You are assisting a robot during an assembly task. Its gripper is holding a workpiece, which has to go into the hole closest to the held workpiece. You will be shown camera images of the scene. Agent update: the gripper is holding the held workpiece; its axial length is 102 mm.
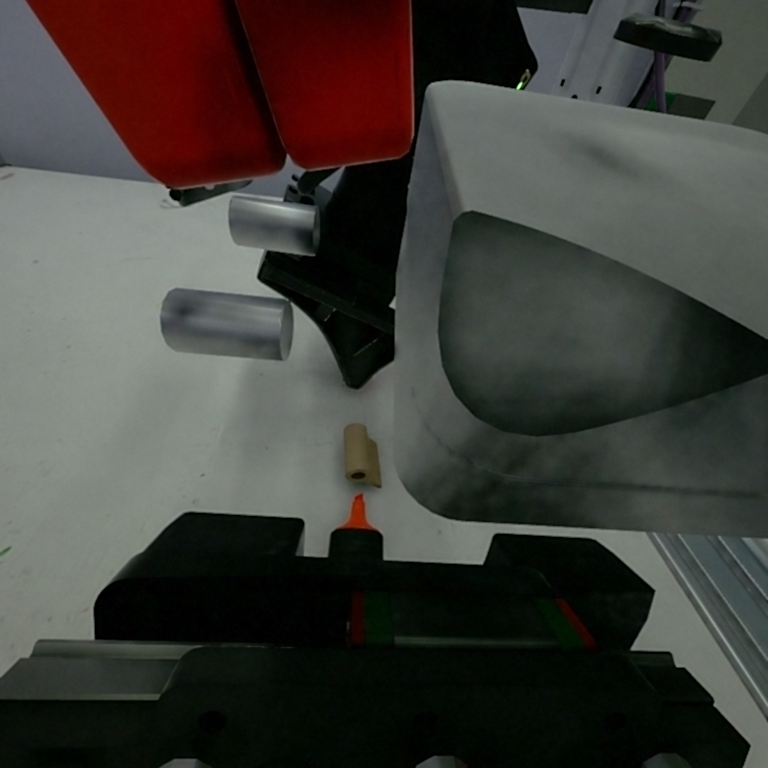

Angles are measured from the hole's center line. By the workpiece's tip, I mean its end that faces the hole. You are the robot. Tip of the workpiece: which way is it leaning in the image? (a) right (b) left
a
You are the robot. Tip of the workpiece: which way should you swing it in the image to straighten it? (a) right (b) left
b
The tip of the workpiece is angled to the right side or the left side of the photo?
It is angled to the right side.
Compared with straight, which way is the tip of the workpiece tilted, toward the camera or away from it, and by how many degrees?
Away from the camera, 14°
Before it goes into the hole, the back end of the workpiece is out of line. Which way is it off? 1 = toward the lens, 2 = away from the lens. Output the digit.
1
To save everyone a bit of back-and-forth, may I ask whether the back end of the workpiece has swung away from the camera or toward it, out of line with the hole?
Toward
